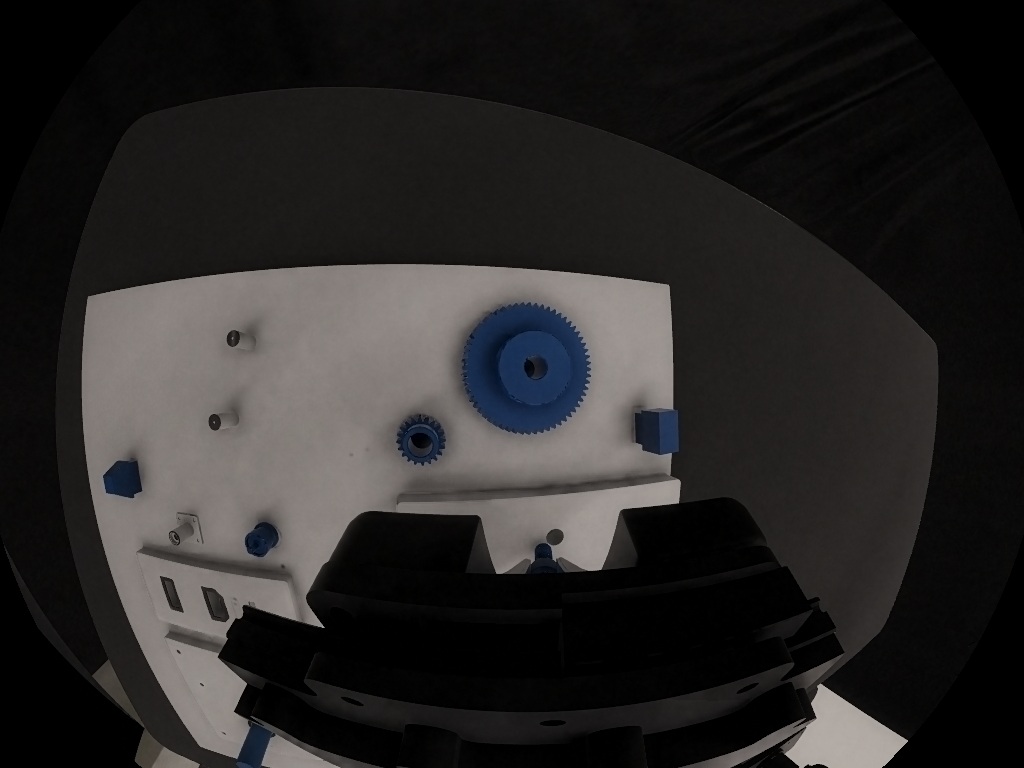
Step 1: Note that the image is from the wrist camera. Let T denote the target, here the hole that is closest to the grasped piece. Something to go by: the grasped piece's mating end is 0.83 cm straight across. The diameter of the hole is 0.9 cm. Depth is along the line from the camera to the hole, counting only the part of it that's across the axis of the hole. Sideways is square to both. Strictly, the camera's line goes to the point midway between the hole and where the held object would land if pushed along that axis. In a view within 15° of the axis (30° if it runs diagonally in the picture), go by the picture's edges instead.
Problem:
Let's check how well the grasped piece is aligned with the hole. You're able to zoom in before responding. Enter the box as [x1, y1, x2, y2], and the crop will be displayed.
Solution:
[470, 500, 570, 600]
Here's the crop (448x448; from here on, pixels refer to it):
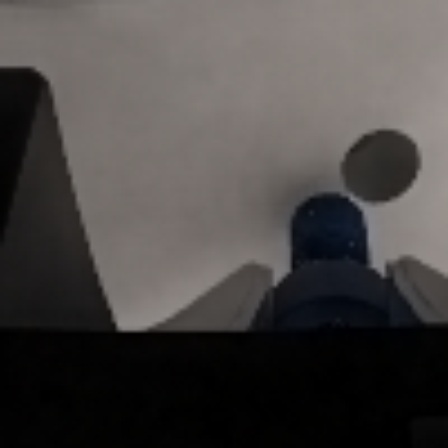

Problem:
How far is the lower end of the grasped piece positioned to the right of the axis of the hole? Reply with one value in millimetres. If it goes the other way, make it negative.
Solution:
-9

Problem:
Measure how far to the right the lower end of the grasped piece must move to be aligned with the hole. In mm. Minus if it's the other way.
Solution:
9

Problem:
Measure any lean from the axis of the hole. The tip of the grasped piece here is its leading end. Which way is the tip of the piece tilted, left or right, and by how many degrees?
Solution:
Right, 13 degrees
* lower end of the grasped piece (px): (327, 224)
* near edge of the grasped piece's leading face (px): (306, 196)
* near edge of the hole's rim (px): (360, 139)
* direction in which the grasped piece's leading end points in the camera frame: [0.06, 0.00, 1.00]
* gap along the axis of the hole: 3 mm
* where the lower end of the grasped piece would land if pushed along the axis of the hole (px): (318, 211)
